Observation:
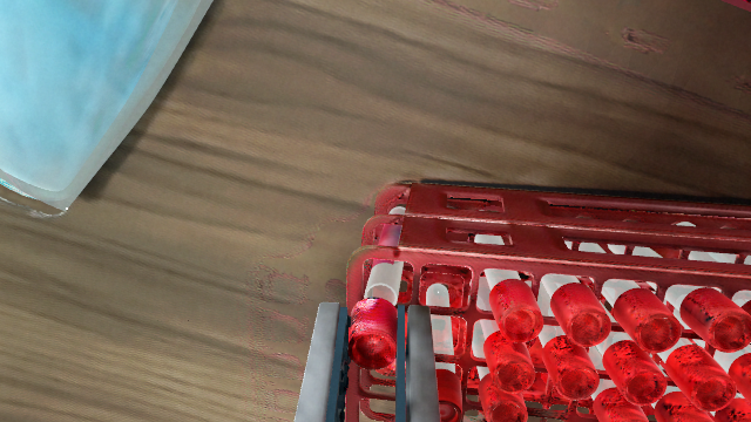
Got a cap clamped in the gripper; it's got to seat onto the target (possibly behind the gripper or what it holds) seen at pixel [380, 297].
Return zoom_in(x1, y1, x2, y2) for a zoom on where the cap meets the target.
zoom_in(310, 230, 480, 400)
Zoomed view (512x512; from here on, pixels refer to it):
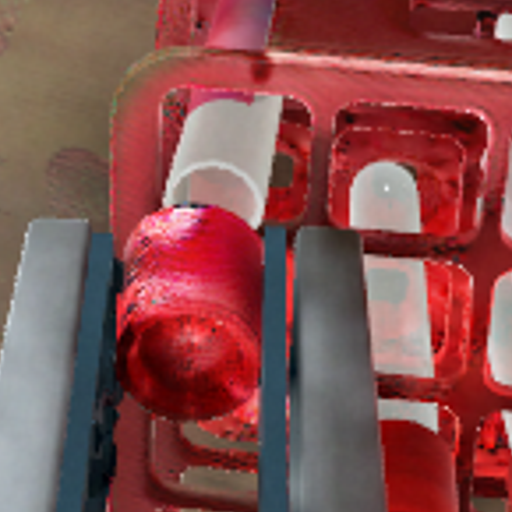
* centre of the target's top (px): (213, 204)
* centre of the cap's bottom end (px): (195, 262)
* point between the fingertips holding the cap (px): (193, 300)
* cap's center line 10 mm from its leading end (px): (191, 323)
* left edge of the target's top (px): (163, 192)
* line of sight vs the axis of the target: 31.8°
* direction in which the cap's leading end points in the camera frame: [0.04, -0.40, 0.92]

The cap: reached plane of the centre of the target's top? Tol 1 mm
no
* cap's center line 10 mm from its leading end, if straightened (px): (181, 320)
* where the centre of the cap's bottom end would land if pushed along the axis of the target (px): (217, 171)

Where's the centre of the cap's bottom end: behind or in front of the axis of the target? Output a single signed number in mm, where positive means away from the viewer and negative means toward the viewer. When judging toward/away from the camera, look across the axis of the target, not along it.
-4.3

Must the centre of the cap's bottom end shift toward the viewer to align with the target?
no

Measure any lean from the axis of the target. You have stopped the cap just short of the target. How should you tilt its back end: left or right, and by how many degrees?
Left, 5.6°

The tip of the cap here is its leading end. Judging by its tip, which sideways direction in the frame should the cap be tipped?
Right
